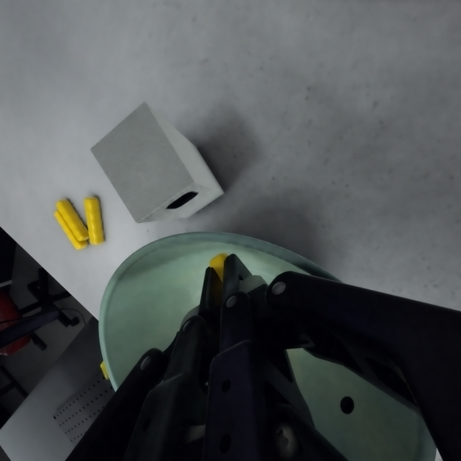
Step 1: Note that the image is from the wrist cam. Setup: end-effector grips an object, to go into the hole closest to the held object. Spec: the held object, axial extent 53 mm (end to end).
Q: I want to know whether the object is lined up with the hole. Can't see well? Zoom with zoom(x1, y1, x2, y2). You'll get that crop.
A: zoom(150, 150, 270, 270)
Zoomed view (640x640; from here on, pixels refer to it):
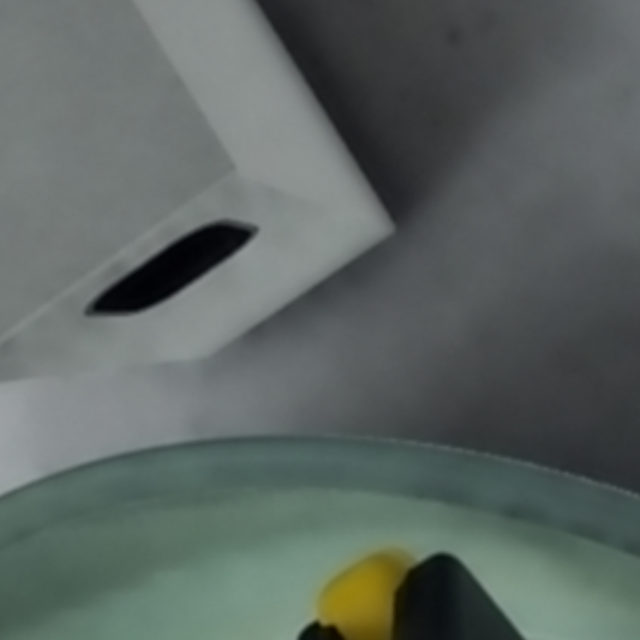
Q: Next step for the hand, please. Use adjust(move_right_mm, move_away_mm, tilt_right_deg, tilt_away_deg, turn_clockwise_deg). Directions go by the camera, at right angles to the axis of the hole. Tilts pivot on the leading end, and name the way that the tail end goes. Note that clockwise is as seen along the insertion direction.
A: adjust(0.5, -2.3, -1, 7, 0)
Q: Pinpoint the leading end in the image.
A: (353, 565)
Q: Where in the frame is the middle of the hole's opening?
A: (175, 270)
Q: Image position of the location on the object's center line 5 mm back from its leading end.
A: (378, 602)
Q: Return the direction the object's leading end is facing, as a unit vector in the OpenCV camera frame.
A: [-0.56, -0.82, 0.11]
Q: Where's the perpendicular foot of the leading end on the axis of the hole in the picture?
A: (358, 564)
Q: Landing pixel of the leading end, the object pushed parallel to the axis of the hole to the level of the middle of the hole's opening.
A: (174, 276)
